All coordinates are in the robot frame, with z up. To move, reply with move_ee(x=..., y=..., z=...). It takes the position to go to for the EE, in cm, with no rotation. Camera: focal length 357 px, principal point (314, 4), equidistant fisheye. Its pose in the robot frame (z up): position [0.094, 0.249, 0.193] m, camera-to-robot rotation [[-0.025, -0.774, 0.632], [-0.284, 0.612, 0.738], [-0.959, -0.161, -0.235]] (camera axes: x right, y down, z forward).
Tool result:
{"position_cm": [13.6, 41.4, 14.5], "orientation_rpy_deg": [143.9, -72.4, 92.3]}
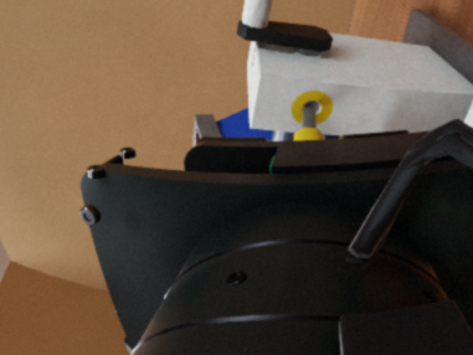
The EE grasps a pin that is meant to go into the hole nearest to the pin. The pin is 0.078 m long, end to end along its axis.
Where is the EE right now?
[13.6, 41.4, 14.5]
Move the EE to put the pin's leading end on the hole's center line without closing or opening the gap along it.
move_ee(x=13.6, y=41.4, z=14.3)
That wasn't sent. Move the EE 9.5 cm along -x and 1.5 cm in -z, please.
move_ee(x=4.1, y=41.4, z=13.0)
